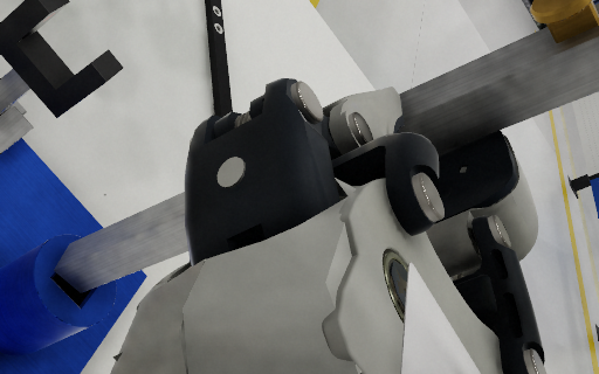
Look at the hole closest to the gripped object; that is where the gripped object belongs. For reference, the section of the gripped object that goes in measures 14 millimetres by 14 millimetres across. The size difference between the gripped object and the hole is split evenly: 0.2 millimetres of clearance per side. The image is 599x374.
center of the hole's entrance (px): [77, 279]
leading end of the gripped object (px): [74, 268]
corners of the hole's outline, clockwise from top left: [74, 252], [101, 280], [80, 307], [52, 277]
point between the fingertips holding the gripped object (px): [382, 129]
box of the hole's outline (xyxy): [52, 252, 101, 307]
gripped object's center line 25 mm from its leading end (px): [119, 249]
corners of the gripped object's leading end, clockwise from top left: [69, 242], [96, 266], [80, 294], [52, 270]
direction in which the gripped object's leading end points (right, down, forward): [-0.80, 0.33, 0.51]
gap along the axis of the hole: 1.2 mm
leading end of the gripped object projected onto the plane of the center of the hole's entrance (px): [72, 269]
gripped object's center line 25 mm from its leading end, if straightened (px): [118, 245]

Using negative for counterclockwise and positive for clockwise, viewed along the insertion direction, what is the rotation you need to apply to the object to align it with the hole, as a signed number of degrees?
+9.4°

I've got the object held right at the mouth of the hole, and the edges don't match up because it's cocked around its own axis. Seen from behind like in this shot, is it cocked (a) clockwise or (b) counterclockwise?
b

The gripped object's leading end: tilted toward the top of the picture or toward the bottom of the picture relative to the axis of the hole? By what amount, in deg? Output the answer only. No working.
3.6° up

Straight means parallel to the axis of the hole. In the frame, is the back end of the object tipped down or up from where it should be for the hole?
down

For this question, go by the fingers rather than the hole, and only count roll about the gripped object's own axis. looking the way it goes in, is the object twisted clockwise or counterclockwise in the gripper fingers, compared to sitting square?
counterclockwise

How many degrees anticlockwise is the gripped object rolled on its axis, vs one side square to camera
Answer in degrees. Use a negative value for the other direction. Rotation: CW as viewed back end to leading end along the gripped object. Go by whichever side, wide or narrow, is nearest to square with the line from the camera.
31.4
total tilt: 3.7°
